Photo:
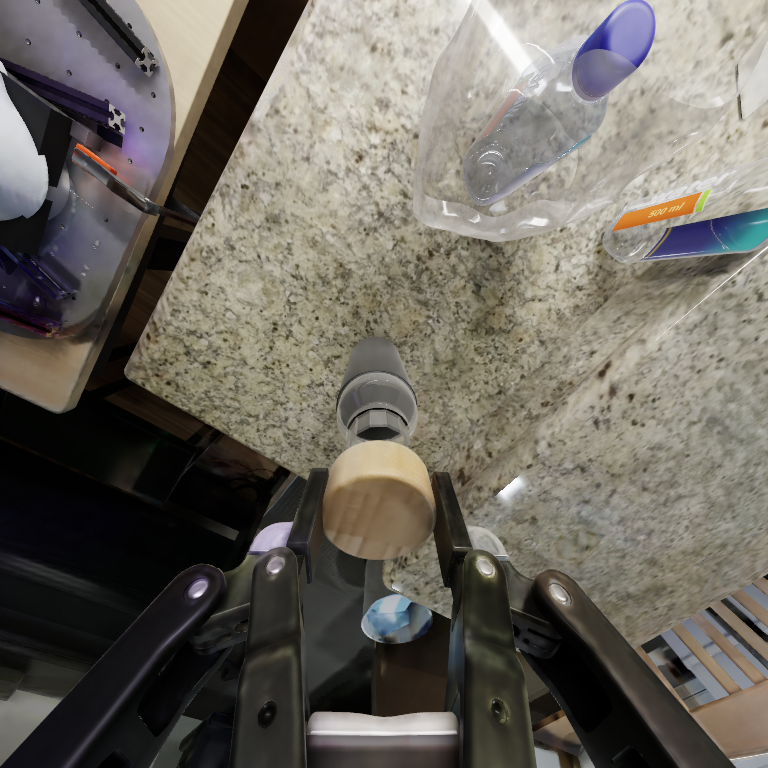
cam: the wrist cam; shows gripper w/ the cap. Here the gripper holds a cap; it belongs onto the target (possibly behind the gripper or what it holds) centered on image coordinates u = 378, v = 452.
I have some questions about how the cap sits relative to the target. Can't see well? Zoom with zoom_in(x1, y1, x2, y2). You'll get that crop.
zoom_in(240, 350, 450, 560)
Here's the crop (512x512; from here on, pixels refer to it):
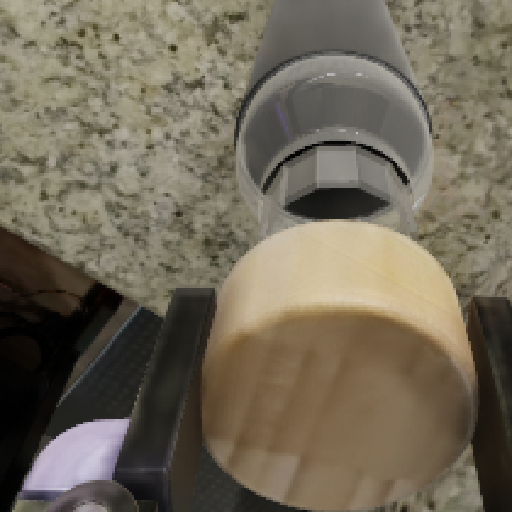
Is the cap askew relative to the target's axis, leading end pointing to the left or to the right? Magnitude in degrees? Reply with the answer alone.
right, 1.4 degrees
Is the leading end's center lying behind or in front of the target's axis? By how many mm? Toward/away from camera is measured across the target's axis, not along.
in front, 10 mm
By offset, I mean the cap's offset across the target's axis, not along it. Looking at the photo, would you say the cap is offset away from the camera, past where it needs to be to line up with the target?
No
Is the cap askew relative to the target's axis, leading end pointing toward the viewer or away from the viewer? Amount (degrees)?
toward, 0.8 degrees
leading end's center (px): (337, 321)
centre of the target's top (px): (338, 250)
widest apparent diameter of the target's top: 160 px
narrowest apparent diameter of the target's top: 134 px
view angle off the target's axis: 35.5 degrees
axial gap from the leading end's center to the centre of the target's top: 38 mm
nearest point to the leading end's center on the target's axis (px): (343, 360)
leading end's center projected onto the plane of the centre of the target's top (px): (334, 217)
